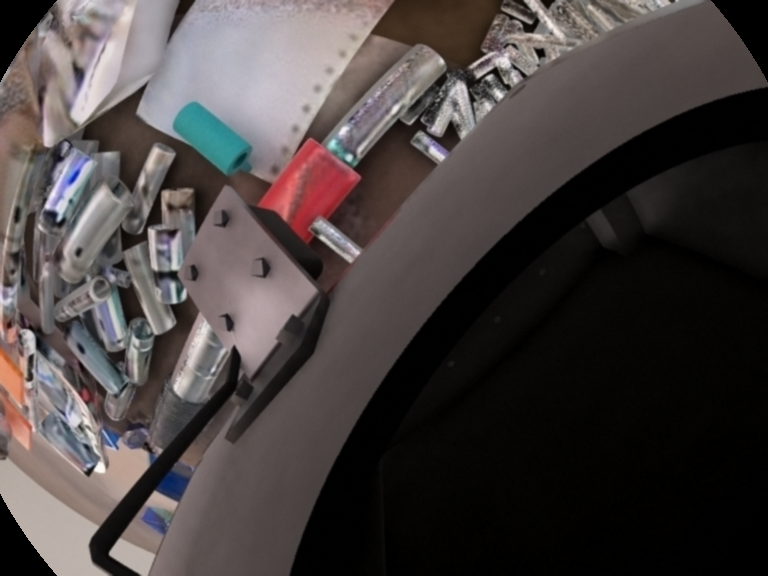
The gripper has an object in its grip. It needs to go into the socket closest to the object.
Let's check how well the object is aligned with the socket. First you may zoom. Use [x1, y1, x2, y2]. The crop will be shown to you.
[190, 100, 400, 310]
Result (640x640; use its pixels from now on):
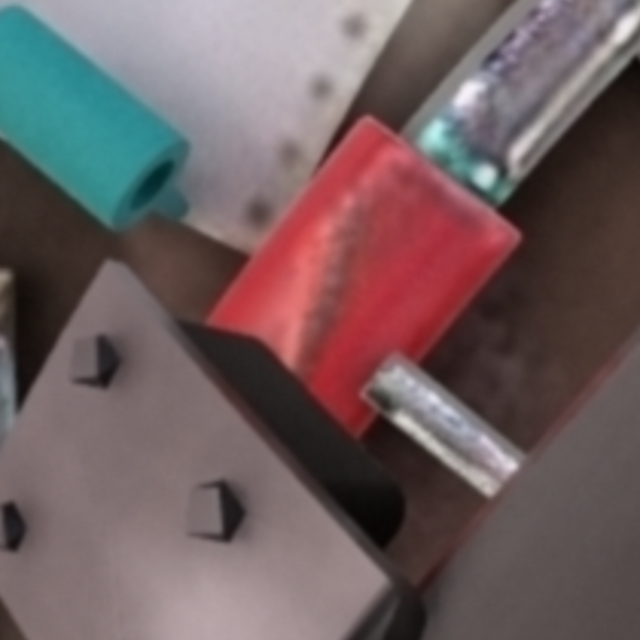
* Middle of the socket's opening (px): [151, 185]
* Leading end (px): [377, 372]
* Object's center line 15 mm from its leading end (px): [450, 431]
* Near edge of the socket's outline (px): [144, 179]
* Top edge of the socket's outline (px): [173, 160]
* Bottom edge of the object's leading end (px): [359, 394]
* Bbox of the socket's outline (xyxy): [129, 160, 173, 211]
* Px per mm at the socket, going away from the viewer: 1.8
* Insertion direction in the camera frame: [-0.73, -0.60, -0.33]
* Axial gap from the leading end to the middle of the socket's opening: 4.68 cm
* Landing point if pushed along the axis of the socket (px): [155, 187]
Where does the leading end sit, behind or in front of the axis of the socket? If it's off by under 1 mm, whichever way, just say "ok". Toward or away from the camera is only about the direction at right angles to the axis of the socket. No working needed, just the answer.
Behind
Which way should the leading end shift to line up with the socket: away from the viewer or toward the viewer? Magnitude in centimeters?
Toward, 0.22 cm
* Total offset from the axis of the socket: 0.22 cm
